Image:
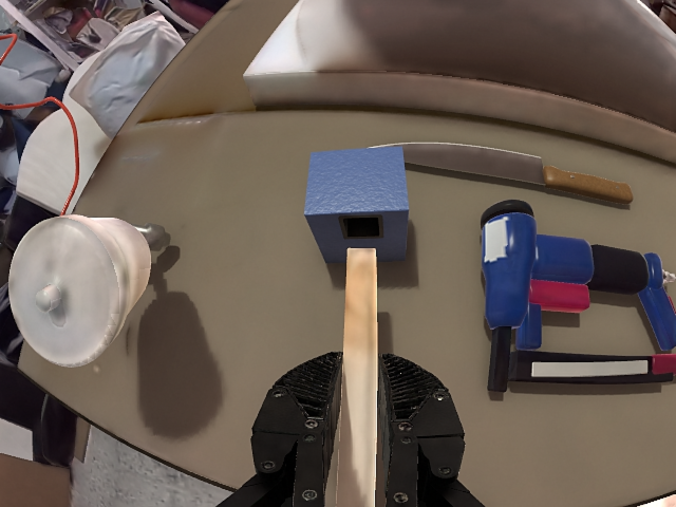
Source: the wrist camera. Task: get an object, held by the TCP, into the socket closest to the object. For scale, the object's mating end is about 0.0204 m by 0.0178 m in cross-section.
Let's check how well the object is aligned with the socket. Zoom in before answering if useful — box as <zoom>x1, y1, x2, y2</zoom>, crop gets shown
<zoom>230, 130, 460, 360</zoom>
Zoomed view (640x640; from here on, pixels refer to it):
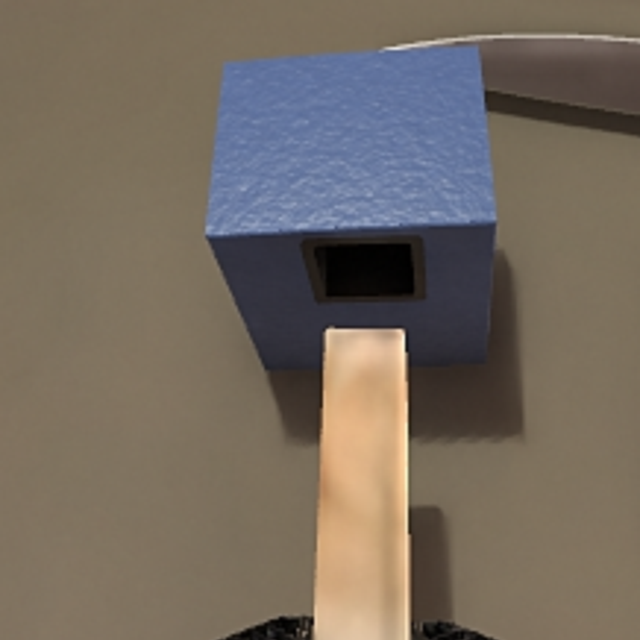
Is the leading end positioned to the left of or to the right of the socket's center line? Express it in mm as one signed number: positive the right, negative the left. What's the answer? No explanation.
0.1
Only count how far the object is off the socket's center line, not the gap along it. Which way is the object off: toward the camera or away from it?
Toward the camera, 6.1 mm.
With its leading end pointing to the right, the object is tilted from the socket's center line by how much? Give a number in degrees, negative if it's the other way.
1
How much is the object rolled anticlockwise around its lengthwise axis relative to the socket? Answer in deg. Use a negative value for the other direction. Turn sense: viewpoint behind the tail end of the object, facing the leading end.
-3
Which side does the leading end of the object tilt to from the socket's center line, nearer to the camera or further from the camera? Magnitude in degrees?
further, 8°
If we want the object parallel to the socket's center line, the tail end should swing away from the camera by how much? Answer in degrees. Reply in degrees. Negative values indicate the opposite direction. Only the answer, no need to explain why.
8
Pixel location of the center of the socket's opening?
(366, 271)
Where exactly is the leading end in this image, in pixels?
(366, 350)
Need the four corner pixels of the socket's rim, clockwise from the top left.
(312, 245), (411, 241), (415, 295), (325, 298)
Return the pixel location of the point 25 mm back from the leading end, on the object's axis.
(364, 448)
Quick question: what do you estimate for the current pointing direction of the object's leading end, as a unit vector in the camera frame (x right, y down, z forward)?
[0.05, -0.83, 0.56]
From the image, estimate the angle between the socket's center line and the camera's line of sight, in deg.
60°
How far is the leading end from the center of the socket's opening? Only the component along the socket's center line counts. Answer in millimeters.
24.5 mm
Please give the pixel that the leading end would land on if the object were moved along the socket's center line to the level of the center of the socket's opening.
(366, 258)
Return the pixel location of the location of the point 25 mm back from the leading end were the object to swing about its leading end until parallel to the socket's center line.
(365, 454)
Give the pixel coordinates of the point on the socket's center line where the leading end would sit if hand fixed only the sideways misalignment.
(366, 361)
